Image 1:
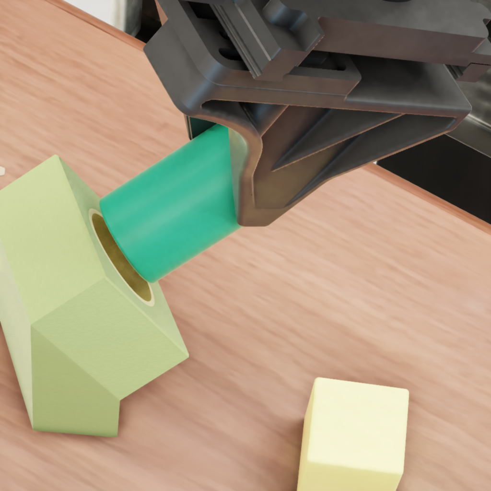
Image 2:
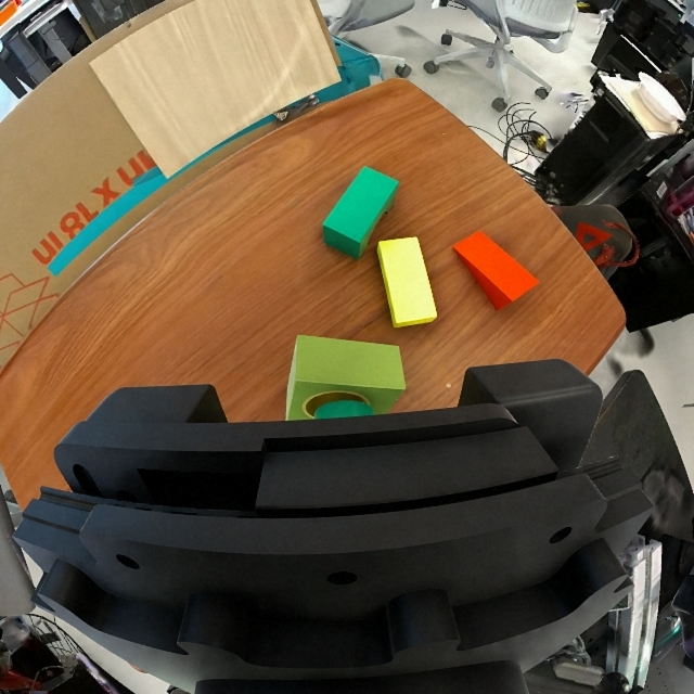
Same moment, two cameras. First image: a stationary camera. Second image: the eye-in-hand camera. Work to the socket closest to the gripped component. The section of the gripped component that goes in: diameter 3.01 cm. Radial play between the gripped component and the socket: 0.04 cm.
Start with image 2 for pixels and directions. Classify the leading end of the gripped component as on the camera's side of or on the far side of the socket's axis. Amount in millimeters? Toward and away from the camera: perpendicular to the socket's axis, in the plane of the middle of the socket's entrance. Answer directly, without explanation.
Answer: 0 mm
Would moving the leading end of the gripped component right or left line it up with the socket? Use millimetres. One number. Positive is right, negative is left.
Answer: -4
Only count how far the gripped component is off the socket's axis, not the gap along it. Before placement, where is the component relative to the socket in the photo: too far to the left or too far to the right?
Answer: It's too far to the right.
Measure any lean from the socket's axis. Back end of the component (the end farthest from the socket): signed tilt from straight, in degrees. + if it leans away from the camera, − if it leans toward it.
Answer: 2°
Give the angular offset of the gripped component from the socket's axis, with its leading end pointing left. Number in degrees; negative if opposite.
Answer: 0
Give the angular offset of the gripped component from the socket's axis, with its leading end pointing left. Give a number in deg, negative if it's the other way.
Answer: 0
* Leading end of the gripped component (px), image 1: x=125, y=241
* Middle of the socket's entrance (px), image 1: x=121, y=257
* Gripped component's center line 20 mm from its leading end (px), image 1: x=182, y=206
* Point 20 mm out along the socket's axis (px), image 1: x=177, y=221
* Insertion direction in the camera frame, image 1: [-0.84, 0.53, 0.14]
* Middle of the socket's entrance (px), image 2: x=336, y=407
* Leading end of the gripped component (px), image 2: x=344, y=413
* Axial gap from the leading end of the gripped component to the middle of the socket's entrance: 3 mm
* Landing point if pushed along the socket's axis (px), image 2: x=343, y=407
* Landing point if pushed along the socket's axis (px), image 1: x=117, y=247
